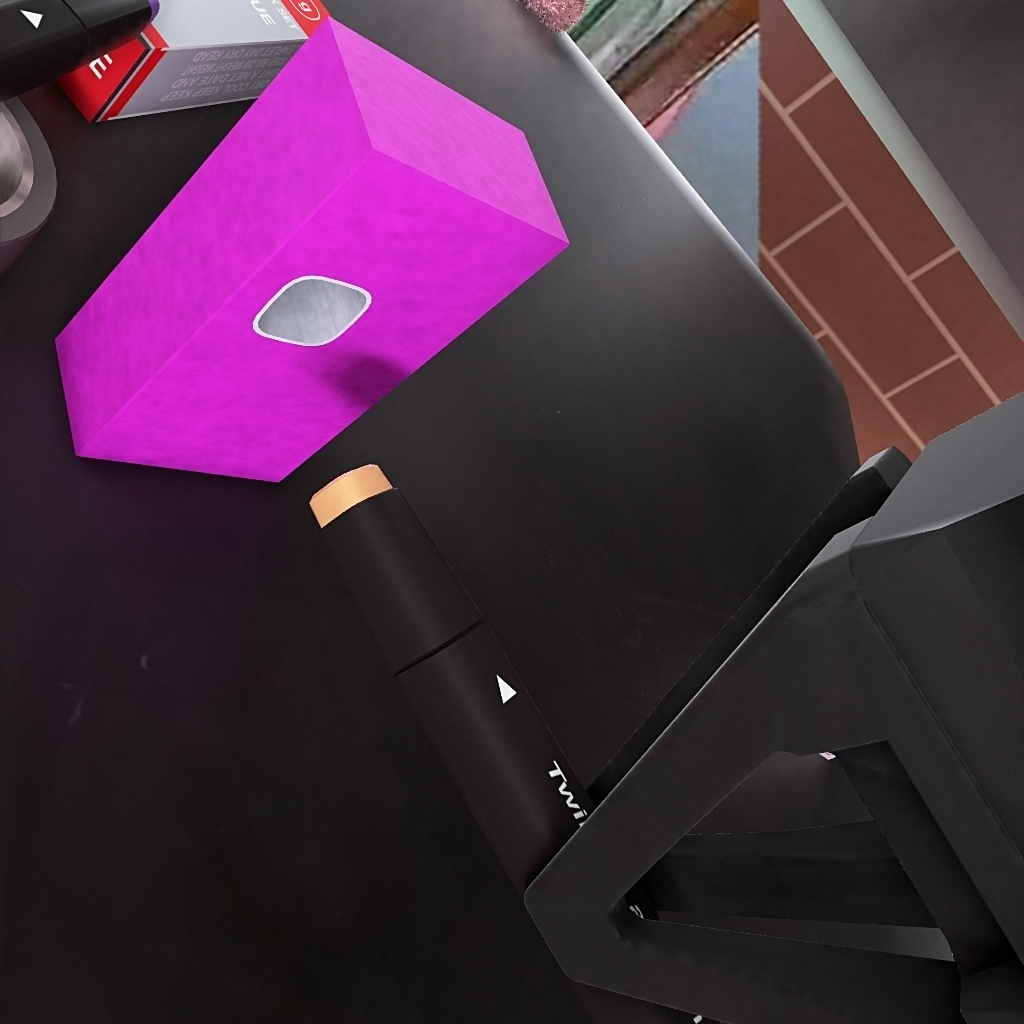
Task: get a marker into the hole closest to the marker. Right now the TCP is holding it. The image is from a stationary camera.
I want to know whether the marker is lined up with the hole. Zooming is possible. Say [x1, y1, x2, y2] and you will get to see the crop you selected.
[40, 140, 650, 750]
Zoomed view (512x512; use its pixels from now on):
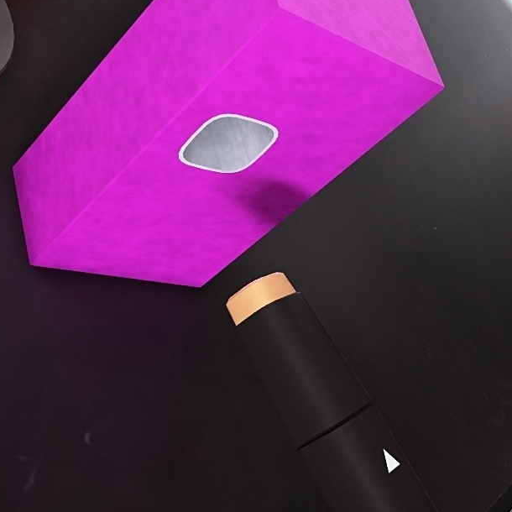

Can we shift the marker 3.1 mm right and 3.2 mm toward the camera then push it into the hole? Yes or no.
No. That move goes the wrong way. Swing the marker's back end 14 degrees left and 16 degrees toward the camera, pivoting on its leading end. Move the marker 3.1 mm right and 3.2 mm away from the camera. Then push it straight in.
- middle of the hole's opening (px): (228, 144)
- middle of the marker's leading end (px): (253, 286)
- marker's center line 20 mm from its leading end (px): (307, 378)
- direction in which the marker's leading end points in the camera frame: [-0.51, -0.86, 0.04]
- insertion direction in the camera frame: [-0.31, -0.88, 0.35]
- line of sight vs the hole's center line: 56 degrees
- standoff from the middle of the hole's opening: 33.7 mm
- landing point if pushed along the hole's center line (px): (211, 139)
